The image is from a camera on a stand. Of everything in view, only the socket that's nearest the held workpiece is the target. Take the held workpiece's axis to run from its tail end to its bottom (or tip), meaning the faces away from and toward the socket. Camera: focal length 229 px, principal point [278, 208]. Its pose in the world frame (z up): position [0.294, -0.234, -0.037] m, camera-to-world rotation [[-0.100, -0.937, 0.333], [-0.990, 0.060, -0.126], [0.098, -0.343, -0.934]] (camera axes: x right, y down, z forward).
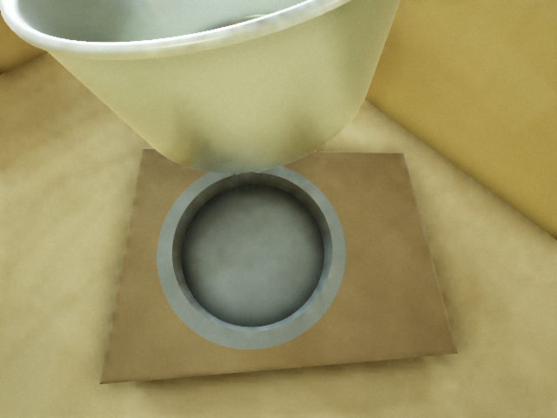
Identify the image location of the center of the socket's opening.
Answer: [255, 242]
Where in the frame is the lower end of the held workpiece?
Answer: [250, 83]
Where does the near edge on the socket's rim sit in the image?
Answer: [256, 331]
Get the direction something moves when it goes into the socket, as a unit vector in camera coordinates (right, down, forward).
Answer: [-0.10, 0.34, 0.93]
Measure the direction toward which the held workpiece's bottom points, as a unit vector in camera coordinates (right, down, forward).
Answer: [0.12, 0.42, 0.90]
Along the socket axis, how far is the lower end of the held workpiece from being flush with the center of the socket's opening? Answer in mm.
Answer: Unclear when looking along the axis: probably 32 to 43 mm. A look from the side would help.
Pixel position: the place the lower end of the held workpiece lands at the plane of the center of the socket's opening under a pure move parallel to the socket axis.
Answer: [251, 168]
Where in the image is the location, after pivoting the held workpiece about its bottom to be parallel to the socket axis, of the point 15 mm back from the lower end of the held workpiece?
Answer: [248, 12]
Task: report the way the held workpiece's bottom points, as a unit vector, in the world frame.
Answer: [-0.11, -0.20, -0.97]
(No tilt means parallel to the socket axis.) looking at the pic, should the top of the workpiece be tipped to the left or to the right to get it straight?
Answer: right
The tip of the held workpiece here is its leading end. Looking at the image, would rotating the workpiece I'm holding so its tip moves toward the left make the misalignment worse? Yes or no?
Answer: No
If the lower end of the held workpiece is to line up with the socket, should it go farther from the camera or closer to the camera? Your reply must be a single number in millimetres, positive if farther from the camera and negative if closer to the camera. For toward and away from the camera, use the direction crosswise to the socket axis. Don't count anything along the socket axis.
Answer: -30.4
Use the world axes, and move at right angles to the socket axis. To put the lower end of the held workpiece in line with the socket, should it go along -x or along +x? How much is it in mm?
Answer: -x, 30.4 mm
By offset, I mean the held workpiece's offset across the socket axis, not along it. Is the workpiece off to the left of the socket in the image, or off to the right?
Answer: It's off to the left.
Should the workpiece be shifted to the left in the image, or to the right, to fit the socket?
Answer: It should be shifted to the right.
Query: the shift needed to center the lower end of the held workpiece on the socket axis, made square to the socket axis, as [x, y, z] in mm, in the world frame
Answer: [-30.4, 0.7, 0.0]
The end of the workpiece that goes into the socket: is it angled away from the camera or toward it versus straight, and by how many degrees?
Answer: Toward the camera, 6°
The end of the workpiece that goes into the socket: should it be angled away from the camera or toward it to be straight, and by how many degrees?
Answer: Away from the camera, 6°
